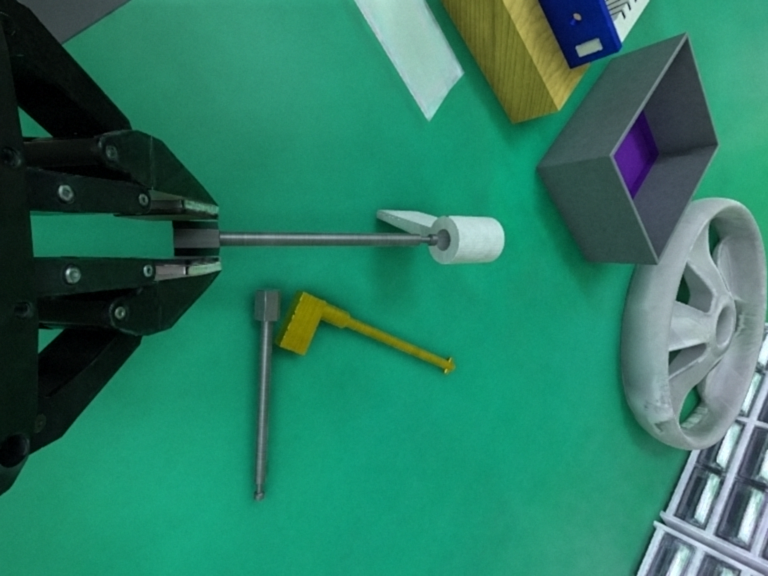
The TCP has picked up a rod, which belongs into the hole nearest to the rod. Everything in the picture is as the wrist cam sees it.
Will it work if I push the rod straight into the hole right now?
Not yet. Swing the rod's tail end 7° closer to the camera, pivoting on its leading end. Then push it straight in.
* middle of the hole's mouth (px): x=443, y=240
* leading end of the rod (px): x=435, y=240
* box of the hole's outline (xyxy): [435, 228, 450, 251]
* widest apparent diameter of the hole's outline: 22 px
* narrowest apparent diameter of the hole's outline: 15 px
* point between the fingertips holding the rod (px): x=184, y=238
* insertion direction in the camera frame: [0.83, -0.06, 0.55]
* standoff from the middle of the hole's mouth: 6.3 mm
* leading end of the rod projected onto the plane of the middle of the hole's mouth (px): x=445, y=240
